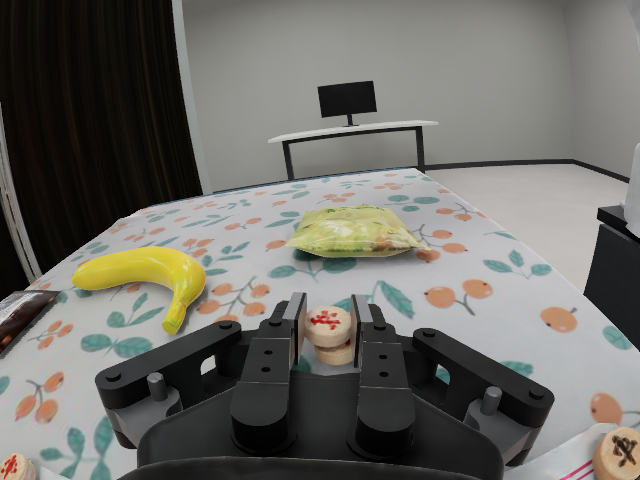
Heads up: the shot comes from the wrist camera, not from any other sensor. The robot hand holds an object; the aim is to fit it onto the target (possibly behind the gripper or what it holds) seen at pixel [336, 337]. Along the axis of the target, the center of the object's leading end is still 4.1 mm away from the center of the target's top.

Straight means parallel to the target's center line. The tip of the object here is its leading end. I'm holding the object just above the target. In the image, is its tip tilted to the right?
No

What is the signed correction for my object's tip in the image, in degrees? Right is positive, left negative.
9°

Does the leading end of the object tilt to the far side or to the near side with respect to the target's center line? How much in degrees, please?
Far side, 1°
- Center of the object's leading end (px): [327, 332]
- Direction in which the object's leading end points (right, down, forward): [-0.01, 0.92, 0.39]
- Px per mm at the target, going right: 1.9
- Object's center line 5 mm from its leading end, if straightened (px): [326, 325]
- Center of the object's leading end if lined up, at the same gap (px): [335, 331]
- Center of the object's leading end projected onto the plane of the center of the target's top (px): [328, 338]
